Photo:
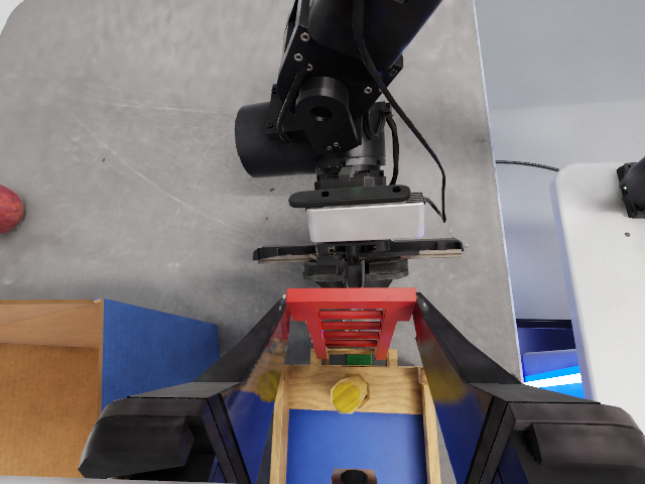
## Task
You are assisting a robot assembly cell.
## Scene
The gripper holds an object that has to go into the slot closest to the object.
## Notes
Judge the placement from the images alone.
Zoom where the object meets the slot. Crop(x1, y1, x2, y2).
crop(230, 280, 410, 460)
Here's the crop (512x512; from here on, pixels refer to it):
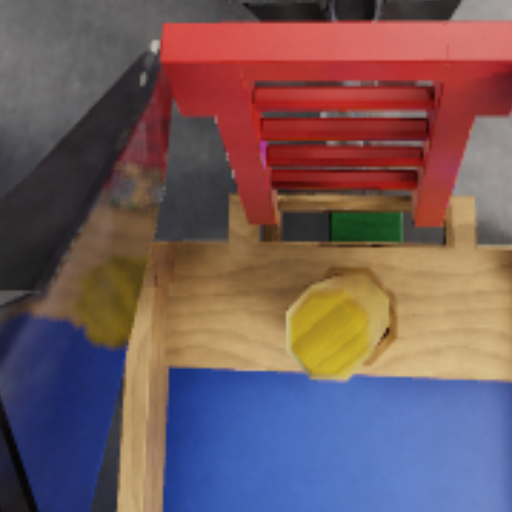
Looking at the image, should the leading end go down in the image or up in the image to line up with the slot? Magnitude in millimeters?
down, 1.7 mm
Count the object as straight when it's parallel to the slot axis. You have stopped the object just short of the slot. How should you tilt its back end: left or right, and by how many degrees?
Left, 5°
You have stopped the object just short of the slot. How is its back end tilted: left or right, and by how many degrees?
Right, 5°
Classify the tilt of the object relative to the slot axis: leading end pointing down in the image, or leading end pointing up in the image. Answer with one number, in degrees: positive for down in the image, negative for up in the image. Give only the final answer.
14
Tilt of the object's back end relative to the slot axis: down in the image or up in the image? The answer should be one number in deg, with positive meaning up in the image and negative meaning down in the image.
14
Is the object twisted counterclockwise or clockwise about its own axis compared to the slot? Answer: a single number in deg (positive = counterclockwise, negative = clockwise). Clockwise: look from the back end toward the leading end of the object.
1
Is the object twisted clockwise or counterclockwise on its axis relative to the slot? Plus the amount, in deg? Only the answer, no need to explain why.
counterclockwise, 1°
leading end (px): (344, 216)
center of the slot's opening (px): (349, 224)
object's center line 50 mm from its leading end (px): (343, 148)
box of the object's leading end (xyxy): [254, 205, 435, 227]
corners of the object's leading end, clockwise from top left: (255, 205), (434, 206), (435, 227), (254, 225)
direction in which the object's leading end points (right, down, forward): [0.07, 0.55, 0.84]
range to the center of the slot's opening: 26.2 cm
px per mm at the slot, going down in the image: 4.2
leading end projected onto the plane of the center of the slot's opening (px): (347, 216)
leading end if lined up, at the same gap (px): (346, 223)
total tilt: 15°
